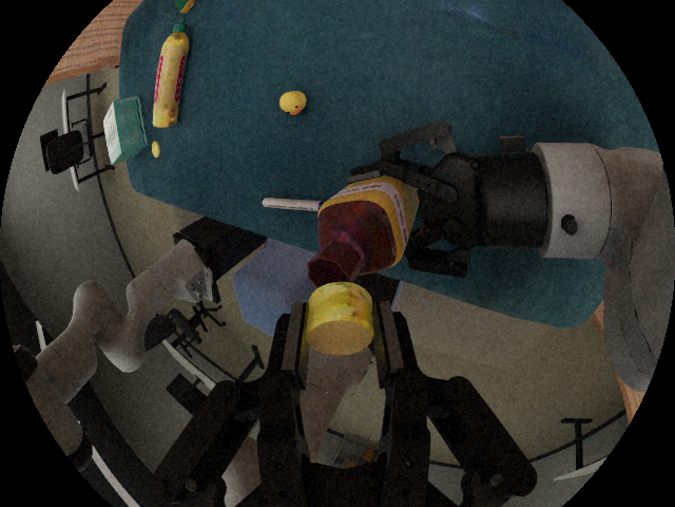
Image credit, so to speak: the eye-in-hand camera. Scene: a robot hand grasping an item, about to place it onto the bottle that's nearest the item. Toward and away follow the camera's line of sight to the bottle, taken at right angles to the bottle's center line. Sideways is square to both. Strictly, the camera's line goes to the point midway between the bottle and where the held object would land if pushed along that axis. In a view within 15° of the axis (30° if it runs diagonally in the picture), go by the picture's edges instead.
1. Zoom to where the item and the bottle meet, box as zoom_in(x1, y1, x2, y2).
zoom_in(290, 220, 450, 380)
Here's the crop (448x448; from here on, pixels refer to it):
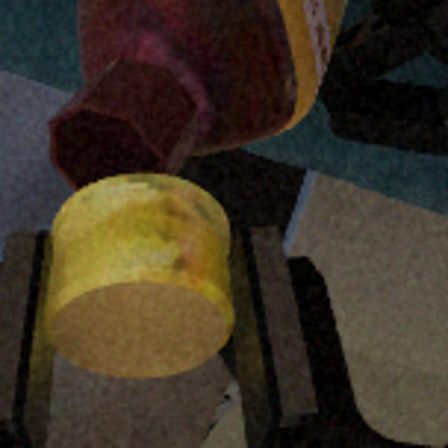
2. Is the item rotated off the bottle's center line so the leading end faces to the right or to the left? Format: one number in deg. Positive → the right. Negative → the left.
-21.1
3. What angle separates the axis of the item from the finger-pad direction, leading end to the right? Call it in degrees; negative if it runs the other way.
0.3
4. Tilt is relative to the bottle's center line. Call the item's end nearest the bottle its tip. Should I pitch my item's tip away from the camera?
No.
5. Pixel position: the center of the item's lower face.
(140, 238)
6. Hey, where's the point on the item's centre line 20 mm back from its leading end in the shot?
(141, 322)
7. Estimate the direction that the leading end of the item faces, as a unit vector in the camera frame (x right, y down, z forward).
[0.00, -0.54, 0.84]
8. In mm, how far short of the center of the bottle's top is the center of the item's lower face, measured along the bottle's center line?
12.5 mm
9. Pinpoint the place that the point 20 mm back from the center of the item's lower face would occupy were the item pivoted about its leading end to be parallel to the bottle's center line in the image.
(93, 314)
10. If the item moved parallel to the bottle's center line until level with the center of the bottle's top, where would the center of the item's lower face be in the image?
(165, 197)
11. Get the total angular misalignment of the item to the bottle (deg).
23.5 degrees
